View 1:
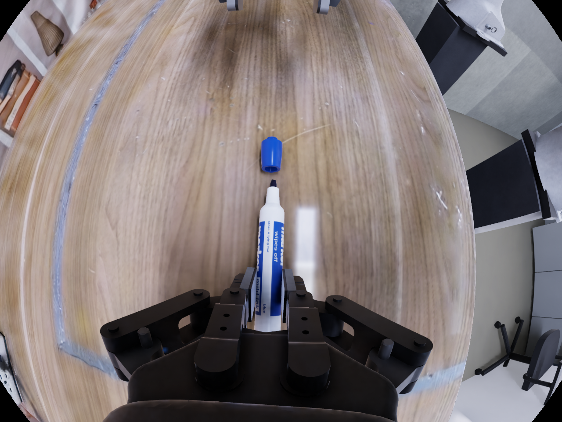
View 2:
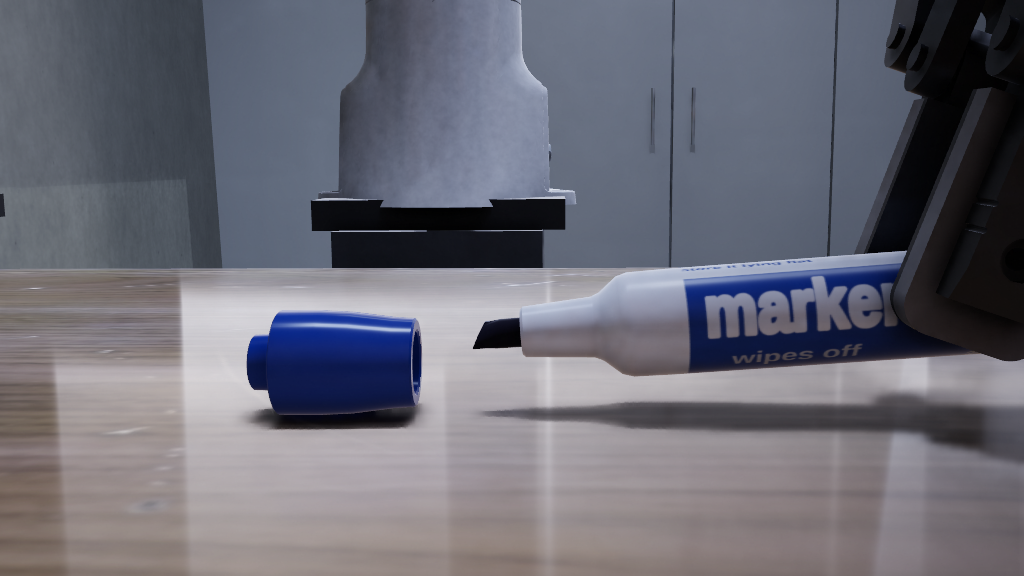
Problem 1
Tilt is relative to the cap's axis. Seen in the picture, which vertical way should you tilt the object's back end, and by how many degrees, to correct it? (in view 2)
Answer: Down, 4°
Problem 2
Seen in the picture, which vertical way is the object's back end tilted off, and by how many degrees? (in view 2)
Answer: Up, 4°
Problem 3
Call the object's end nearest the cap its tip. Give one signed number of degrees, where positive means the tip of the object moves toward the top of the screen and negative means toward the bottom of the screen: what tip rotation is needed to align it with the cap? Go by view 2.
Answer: 4
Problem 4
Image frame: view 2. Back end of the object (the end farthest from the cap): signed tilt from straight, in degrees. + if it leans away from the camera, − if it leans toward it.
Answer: -2°
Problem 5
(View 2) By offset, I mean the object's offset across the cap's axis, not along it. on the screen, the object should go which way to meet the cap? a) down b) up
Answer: a
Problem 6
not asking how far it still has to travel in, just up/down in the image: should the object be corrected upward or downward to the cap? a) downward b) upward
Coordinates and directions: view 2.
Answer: a
